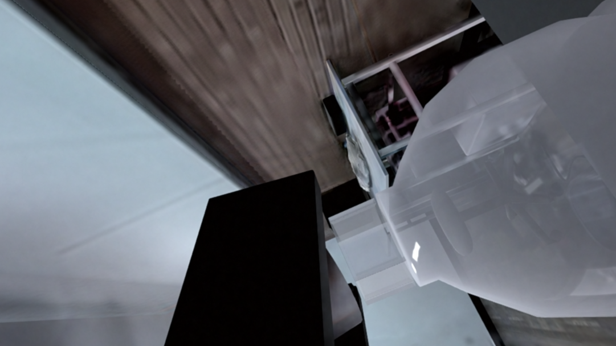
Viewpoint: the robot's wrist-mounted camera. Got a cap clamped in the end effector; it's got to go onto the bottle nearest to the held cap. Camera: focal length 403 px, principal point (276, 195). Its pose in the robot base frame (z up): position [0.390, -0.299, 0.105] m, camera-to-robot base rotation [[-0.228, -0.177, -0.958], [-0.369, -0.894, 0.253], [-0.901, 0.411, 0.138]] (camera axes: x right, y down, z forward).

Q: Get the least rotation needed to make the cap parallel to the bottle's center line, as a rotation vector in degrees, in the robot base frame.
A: [-8, -13, 0]

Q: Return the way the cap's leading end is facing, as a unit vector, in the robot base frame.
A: [-0.23, 0.14, -0.96]

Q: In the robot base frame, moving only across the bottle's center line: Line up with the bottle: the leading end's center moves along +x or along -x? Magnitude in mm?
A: Hard to tell from this view: somewhere between 15.0 mm -x and 4.0 mm +x. A closer look or another angle would help.

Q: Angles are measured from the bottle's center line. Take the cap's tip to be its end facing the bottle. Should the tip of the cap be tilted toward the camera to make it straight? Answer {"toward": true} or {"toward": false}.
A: {"toward": true}

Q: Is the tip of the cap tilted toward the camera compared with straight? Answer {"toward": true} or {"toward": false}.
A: {"toward": false}

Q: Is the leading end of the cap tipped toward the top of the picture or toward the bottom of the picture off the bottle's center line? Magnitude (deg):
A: Up, 8 degrees

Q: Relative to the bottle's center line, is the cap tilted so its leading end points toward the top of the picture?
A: Yes

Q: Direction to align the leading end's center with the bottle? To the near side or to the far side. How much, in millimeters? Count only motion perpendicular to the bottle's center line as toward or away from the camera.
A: Can't tell exactly from this view: probably between 10.0 mm to the near side and 16.0 mm to the far side. A closer look or another angle would help.
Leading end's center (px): (328, 268)
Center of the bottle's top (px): (347, 259)
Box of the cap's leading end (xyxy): [297, 217, 362, 322]
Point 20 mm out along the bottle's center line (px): (281, 287)
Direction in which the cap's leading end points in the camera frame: [0.87, -0.48, 0.12]
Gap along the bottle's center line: 5.5 mm
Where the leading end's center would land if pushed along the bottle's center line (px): (347, 260)
